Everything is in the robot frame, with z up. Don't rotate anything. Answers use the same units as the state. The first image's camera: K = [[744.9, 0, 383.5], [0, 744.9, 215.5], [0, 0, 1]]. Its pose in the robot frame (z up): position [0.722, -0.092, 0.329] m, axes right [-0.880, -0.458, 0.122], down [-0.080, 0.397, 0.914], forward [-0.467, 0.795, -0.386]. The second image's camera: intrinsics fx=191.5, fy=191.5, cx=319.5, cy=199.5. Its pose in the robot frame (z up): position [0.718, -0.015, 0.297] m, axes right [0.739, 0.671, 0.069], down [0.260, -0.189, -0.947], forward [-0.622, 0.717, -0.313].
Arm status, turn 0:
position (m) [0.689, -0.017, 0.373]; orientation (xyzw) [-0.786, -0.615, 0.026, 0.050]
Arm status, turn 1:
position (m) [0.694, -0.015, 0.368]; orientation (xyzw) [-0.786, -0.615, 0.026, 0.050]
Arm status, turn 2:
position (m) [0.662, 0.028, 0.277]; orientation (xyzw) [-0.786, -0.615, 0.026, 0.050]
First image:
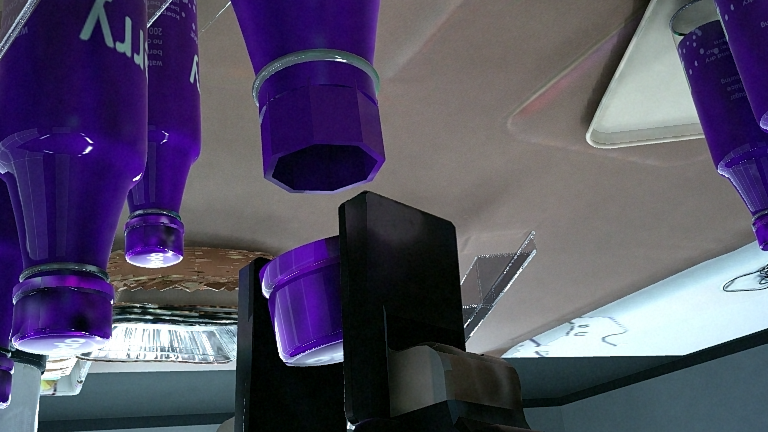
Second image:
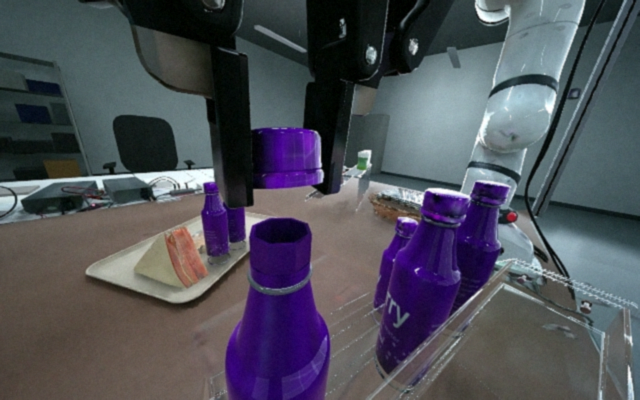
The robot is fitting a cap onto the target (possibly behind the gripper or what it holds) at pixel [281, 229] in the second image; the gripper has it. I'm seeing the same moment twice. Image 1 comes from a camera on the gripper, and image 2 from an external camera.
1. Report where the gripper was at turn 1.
[0.694, -0.015, 0.368]
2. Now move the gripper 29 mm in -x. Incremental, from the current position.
[-0.029, 0.000, 0.000]
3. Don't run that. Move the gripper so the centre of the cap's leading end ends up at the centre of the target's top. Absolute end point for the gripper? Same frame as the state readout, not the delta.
[0.663, 0.026, 0.259]
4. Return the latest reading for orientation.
[-0.786, -0.615, 0.026, 0.050]
